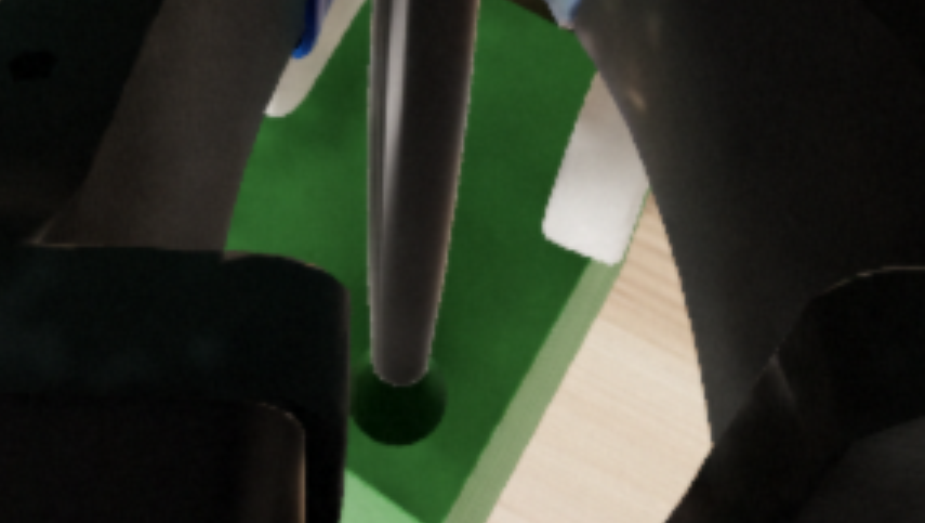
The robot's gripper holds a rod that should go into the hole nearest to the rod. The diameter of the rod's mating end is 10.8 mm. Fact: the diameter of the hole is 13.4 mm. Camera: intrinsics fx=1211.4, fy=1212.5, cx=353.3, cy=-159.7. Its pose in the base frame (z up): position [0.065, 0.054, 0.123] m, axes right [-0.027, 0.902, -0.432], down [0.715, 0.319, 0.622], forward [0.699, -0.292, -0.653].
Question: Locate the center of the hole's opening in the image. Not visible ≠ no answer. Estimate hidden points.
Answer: (396, 392)
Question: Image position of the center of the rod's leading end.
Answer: (399, 371)
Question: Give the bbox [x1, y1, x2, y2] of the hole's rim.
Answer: [345, 342, 447, 446]
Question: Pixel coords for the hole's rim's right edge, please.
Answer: (447, 399)
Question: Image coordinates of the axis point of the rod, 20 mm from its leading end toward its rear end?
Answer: (407, 251)
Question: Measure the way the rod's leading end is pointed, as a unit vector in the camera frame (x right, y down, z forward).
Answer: [-0.03, 0.90, 0.43]
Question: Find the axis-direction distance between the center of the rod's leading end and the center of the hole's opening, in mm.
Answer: 7.6 mm
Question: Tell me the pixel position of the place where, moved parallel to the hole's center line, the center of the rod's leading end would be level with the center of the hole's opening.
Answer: (396, 395)
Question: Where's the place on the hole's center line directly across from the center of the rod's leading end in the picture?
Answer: (398, 368)
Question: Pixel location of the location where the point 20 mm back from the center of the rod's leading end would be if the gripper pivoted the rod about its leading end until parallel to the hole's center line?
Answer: (406, 299)
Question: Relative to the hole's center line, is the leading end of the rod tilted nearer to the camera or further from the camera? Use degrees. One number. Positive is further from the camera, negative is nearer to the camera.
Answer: -18
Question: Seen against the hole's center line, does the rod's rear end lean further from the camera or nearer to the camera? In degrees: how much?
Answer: Further, 18°
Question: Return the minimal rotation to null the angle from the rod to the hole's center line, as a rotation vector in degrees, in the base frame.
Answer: [0, 17, -7]
